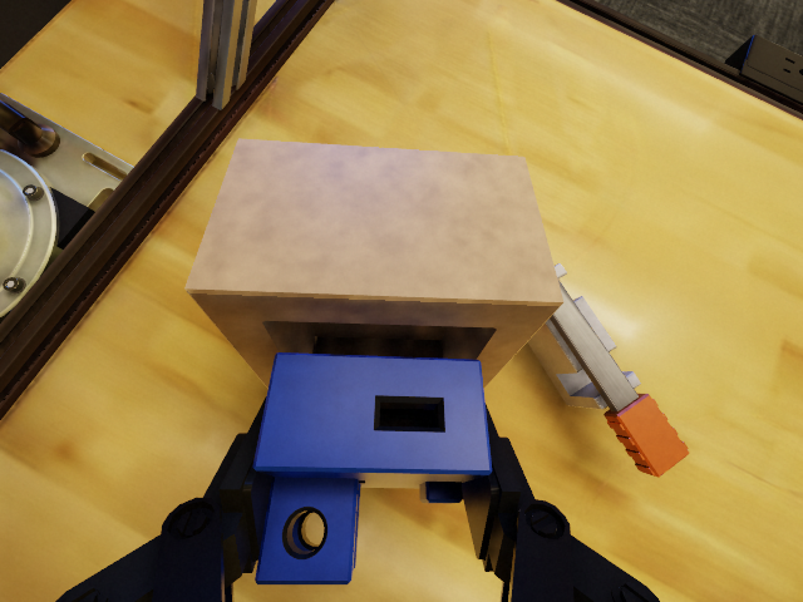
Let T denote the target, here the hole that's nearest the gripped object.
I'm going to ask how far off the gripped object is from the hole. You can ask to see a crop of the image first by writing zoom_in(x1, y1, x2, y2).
zoom_in(170, 152, 620, 602)
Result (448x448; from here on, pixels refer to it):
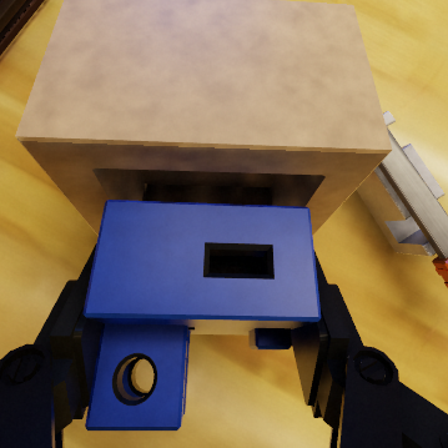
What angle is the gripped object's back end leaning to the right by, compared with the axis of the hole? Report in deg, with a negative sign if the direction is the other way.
-1
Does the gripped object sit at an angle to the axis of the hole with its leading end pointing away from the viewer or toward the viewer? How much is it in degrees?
0 degrees
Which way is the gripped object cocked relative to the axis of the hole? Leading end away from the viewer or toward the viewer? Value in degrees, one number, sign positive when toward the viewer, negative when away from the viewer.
0
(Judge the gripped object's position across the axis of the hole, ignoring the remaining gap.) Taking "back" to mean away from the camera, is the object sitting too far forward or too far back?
too far back
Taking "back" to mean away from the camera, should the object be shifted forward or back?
forward
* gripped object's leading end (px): [207, 238]
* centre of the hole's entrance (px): [208, 220]
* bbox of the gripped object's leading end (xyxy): [104, 198, 310, 262]
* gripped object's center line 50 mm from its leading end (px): [200, 390]
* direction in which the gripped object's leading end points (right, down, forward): [0.01, -0.86, 0.50]
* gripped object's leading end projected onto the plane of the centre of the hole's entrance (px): [207, 227]
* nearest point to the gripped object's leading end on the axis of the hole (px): [208, 231]
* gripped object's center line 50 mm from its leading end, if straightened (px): [202, 390]
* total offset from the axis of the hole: 8.7 mm
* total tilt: 1 degree
